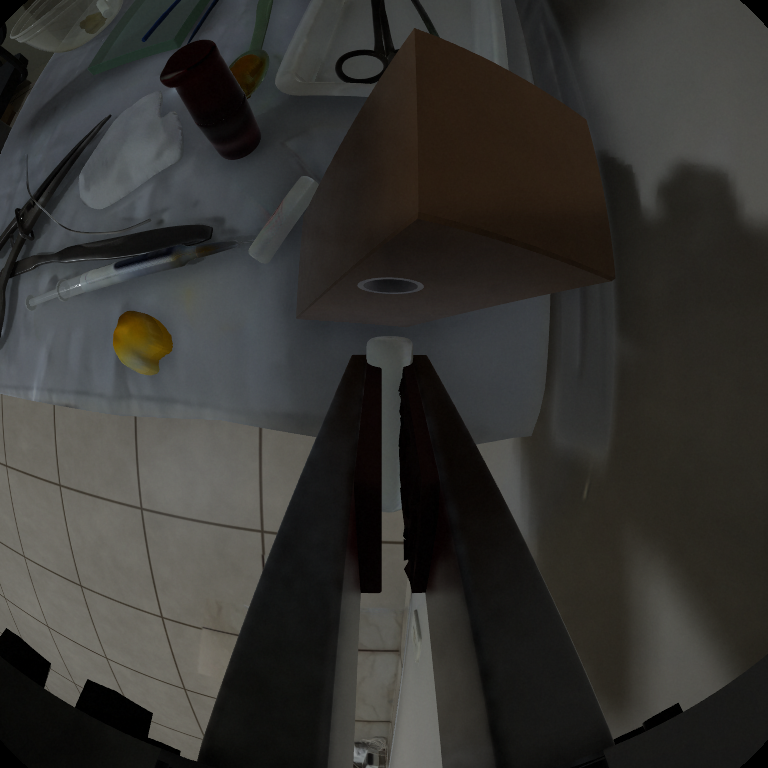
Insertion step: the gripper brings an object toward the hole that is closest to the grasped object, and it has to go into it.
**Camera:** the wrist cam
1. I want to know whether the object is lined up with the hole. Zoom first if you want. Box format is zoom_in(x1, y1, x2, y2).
zoom_in(250, 260, 530, 540)
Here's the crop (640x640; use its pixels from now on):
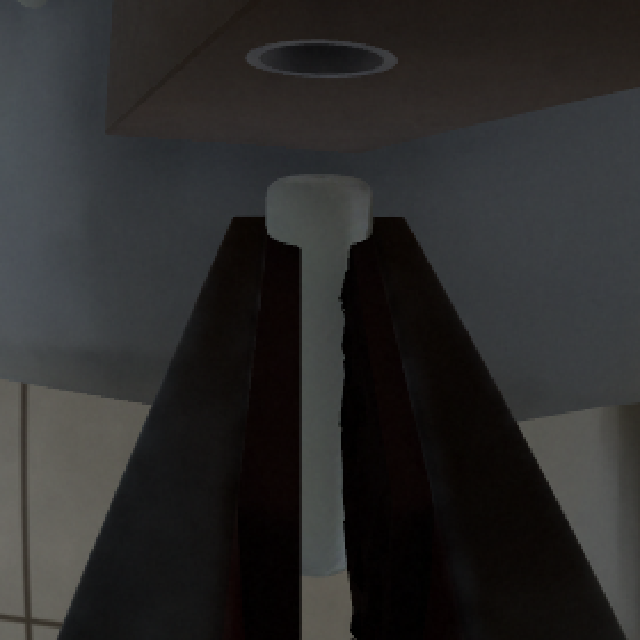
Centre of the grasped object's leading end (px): (319, 177)
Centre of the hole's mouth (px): (321, 60)
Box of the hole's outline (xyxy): [259, 43, 383, 74]
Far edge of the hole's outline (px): (321, 74)
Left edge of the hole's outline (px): (259, 59)
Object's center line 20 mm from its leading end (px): (318, 385)
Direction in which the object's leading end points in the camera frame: [0.00, -0.97, -0.23]
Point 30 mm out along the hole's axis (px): (313, 395)
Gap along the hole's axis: 10.5 mm
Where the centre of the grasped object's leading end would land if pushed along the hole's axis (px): (322, 65)

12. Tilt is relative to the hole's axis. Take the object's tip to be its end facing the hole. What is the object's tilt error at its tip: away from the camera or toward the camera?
The tip is off by 12° toward the camera.

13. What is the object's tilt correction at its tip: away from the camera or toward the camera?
The tip needs 12° away from the camera.

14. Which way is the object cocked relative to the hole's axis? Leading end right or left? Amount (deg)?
1° left

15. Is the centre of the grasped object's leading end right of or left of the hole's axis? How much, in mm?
0.1 mm right

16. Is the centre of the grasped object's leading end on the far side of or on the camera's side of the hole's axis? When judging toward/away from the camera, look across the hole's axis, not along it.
Far side

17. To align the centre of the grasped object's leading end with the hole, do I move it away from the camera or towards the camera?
Towards
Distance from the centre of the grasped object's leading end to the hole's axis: 2.0 mm
